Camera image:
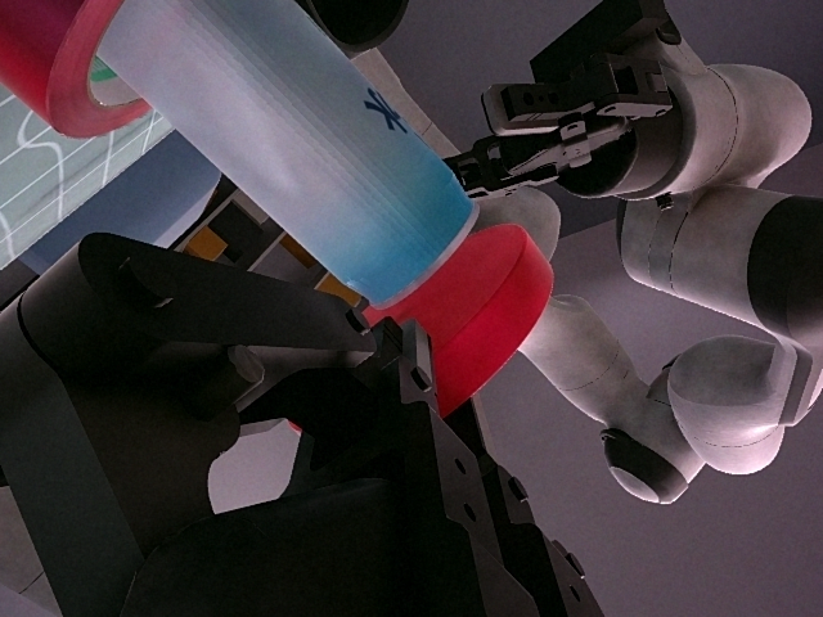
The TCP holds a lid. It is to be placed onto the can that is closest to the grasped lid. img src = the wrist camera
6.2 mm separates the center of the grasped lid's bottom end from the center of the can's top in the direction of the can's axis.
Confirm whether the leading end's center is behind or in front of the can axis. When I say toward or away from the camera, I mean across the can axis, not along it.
in front

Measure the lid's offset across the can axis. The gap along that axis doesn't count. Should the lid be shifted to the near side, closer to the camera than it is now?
No

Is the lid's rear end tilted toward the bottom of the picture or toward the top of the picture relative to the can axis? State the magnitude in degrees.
down, 6°
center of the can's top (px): [424, 256]
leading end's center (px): [400, 317]
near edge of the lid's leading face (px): [428, 359]
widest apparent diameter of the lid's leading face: 306 px
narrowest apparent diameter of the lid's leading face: 80 px
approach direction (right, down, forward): [-0.70, -0.66, -0.27]
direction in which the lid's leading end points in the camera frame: [-0.62, -0.74, -0.25]
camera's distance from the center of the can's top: 19.0 cm
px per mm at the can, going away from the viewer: 0.7
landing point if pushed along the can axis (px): [386, 305]
